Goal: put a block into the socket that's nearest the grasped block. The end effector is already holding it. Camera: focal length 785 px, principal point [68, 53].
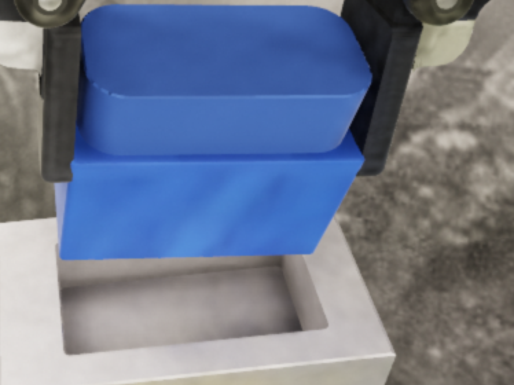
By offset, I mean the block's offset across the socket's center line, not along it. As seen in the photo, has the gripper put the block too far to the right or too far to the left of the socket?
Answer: It has put it too far to the left.

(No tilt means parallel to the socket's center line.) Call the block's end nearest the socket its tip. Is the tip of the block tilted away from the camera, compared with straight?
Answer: Yes

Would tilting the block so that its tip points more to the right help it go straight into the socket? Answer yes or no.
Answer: yes

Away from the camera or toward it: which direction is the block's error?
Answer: Away from the camera.

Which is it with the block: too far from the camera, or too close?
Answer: Too far from the camera, 10.7 mm.

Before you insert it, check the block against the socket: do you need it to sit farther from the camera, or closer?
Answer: Closer
